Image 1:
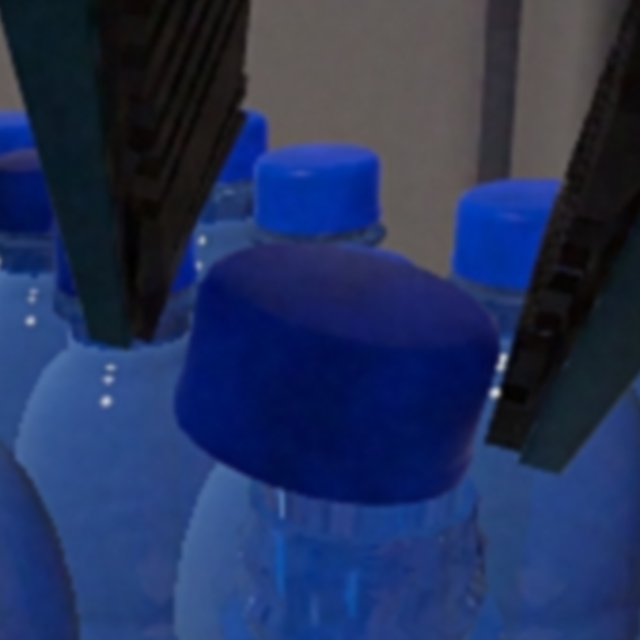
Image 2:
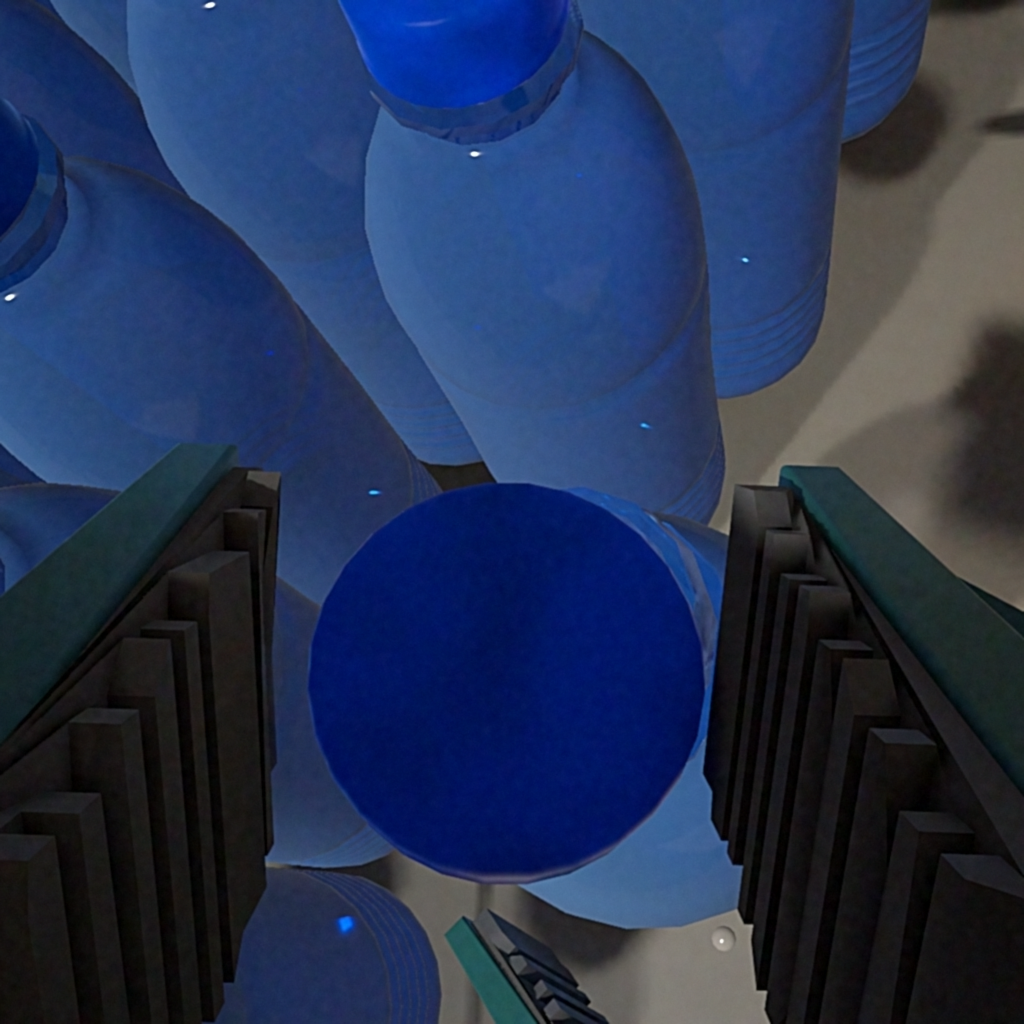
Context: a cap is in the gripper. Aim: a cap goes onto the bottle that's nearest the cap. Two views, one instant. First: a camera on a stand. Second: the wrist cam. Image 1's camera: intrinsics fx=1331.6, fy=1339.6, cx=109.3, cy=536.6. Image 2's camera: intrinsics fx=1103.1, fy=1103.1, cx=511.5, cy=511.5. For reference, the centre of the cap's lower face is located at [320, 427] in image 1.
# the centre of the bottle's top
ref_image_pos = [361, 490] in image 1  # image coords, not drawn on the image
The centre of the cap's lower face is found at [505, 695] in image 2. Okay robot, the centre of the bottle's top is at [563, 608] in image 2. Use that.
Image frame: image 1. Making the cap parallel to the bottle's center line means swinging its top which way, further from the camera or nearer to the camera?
Further
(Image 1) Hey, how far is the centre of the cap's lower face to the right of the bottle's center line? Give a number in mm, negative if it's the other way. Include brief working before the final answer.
Leading end at [320, 427], bottle at [361, 490]
Gap along the axis ≈ 11.3 mm
Pushed straight on, it lands at [319, 531]
Its miss has a component of 41.4 px to the left
Scale that way ≈ 9.75 px/mm
Offset = 41.4 / 9.75 = 4.2 mm
Final answer: -4.2
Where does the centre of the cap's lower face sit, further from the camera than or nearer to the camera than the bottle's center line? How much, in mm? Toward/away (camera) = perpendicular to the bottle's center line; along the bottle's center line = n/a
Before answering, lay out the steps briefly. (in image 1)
Image 1: leading end at [320, 427], bottle at [361, 490]
Image 2: leading end at [505, 695], bottle at [563, 608]
Let g be the gap along the axis, d the offset away from image 1's camera, and s the offset to the right in image 1
s ≈ -4.2 mm
In image 1 it looks 6.0 mm out along the axis: 0.9 g + 0.43 d + 0.01 s = 6.0
In image 2 it looks -3.2 mm out along the axis: 0.29 g + 0.87 d - 0.4 s = -3.2
Solving: g = 11.2 mm, d = -9.3 mm
Final answer: Nearer, 9.3 mm
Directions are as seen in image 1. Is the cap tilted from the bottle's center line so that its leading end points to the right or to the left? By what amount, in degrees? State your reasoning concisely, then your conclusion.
Leading end at [320, 427]
10 mm back along its center line: [344, 332]
If it were straight, that would be at [320, 328]
The difference has a component of 23.8 px to the right
At about 10.82 px/mm, that's 23.8 / 10.82 = 2.2 mm
Its top leans asin(2.2 / 10) = 13° that way, so its leading end points to the left
Final answer: Left, 13°
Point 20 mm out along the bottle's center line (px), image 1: [365, 309]
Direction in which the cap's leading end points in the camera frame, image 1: [-0.15, 0.84, 0.52]
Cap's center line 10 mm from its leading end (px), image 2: [506, 673]
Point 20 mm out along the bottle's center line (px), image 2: [519, 544]
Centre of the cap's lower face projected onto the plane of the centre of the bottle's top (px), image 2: [531, 717]
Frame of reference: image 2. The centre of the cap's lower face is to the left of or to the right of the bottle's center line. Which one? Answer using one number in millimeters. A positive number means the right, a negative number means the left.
-3.0
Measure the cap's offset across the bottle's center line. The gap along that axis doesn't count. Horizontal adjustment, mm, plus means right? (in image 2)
3.0 mm
